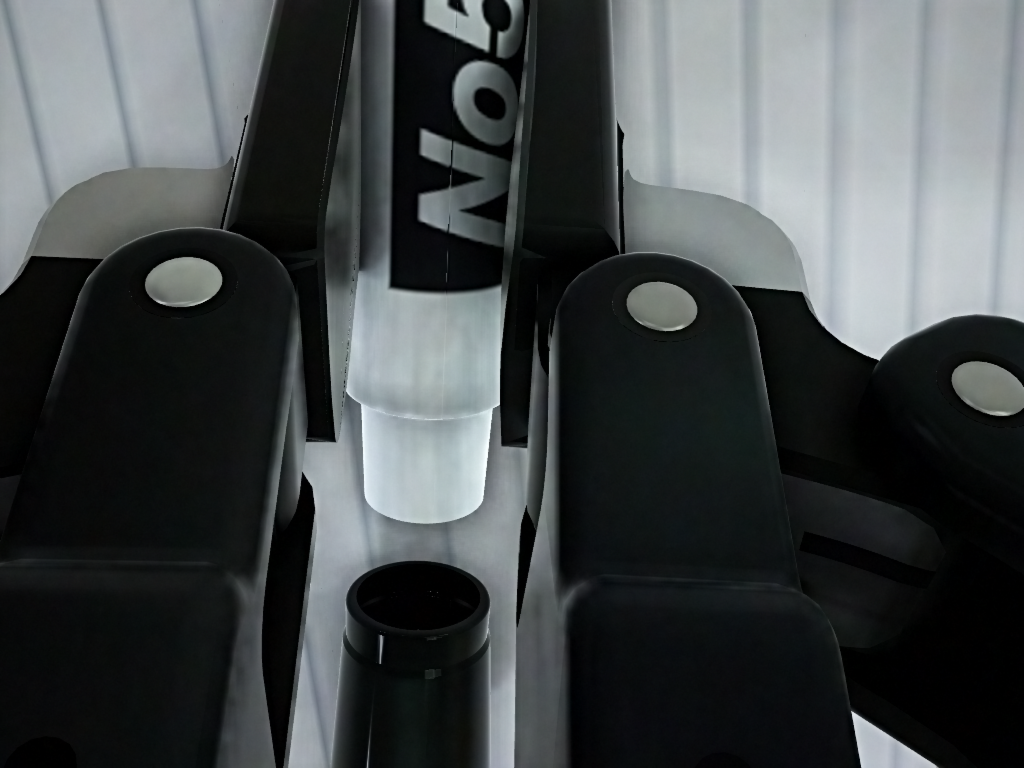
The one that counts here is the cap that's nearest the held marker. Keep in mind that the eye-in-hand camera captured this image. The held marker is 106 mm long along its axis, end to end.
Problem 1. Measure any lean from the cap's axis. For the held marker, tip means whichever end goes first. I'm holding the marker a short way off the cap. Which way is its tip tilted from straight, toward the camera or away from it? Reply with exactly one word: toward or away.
away
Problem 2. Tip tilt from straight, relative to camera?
1.6° away from the camera.
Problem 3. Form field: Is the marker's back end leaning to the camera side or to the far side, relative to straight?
The back end leans 1.6° to the camera side.
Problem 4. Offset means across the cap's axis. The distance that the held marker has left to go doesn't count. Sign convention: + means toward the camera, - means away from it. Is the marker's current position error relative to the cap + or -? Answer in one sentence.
The error is +.
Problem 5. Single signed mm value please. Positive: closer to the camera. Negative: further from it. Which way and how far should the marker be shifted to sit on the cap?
-2
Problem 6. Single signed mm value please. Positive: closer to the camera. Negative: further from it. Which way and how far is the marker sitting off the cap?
2
